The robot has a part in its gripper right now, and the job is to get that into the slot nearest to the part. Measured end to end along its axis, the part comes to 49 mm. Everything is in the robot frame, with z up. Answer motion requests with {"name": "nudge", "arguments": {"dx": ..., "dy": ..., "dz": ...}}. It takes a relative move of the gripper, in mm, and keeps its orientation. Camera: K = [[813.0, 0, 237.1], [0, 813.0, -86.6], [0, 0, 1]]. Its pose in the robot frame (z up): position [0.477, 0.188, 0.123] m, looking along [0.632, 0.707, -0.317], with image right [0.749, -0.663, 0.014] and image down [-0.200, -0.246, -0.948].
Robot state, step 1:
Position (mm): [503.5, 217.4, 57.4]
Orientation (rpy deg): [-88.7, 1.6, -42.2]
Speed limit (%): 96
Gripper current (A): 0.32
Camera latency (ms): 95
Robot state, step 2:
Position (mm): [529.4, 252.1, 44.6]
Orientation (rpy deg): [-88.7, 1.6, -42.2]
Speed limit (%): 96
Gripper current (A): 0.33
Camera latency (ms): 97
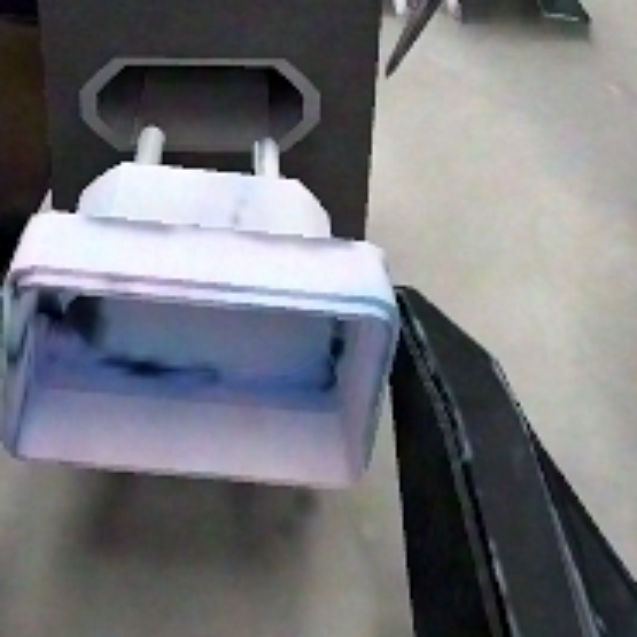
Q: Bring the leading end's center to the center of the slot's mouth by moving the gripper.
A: {"name": "nudge", "arguments": {"dx": 4.8, "dy": 8.3, "dz": 0.0}}

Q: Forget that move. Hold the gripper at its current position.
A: {"name": "nudge", "arguments": {"dx": 0.0, "dy": 0.0, "dz": 0.0}}

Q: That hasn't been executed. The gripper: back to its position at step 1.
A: {"name": "nudge", "arguments": {"dx": -25.9, "dy": -34.7, "dz": 12.8}}

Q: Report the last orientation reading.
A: [-88.7, 1.6, -42.2]
